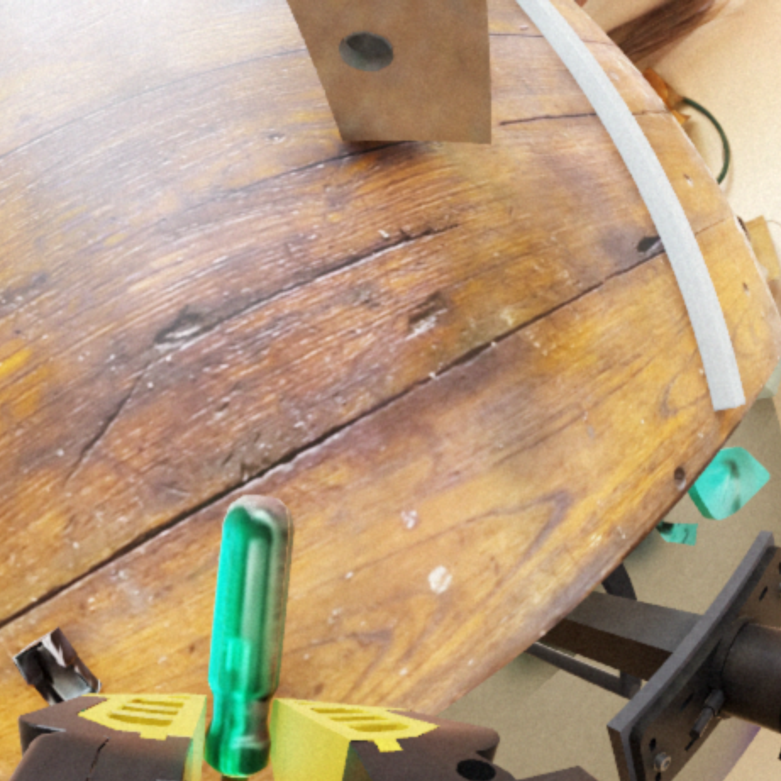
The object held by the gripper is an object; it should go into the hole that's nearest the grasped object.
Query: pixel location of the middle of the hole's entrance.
(366, 51)
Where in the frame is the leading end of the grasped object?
(261, 496)
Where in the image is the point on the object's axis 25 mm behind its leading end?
(251, 592)
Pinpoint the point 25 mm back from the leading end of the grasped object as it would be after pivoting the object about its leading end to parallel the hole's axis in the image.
(243, 589)
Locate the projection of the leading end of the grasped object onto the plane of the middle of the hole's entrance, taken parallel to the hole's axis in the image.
(354, 58)
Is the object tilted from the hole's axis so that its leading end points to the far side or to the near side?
Far side
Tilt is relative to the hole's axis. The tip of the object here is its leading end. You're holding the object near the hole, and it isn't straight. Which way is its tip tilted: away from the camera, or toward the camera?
away
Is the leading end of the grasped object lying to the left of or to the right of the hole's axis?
Left
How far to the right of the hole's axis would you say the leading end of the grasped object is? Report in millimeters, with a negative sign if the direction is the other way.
-4.0
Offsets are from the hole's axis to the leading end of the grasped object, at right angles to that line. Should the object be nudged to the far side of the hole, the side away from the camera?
No
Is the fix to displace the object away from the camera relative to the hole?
No
